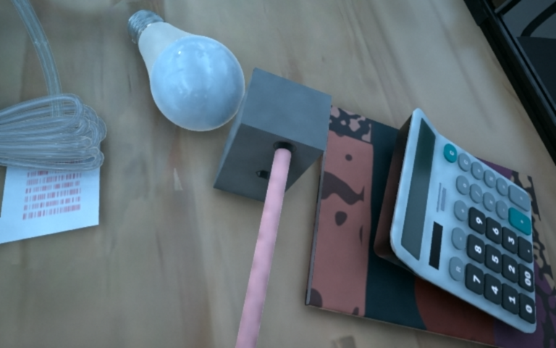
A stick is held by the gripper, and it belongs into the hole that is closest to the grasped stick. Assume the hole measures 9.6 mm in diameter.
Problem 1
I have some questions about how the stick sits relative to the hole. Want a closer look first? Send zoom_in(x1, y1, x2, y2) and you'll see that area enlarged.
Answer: zoom_in(240, 120, 340, 220)
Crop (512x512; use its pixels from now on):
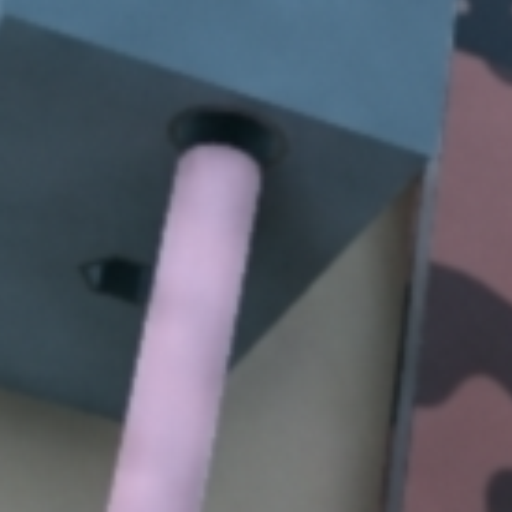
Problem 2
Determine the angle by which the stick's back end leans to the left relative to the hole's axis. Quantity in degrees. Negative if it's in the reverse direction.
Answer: 0.6
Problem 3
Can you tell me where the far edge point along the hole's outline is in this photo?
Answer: [222, 165]
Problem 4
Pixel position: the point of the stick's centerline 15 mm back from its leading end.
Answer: [194, 302]
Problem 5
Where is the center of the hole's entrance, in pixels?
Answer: [227, 139]
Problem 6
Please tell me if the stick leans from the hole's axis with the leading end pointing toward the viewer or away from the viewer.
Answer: toward
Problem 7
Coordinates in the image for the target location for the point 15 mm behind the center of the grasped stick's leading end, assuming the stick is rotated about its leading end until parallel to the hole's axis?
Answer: [197, 291]
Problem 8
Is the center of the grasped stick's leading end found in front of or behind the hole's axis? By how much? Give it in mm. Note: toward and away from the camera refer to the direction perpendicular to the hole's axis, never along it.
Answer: 0 mm
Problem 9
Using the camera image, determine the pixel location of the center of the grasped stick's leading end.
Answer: [222, 155]
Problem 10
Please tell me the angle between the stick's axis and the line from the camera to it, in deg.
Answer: 69.0
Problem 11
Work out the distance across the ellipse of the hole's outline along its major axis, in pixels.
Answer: 99
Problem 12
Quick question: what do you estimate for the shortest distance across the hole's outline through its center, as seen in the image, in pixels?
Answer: 53
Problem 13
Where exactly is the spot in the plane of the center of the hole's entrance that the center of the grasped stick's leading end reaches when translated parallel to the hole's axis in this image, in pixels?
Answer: [225, 141]
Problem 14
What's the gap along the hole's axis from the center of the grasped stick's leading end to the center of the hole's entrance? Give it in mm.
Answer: 2 mm
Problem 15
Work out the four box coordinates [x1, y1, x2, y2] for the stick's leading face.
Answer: [183, 138, 261, 171]
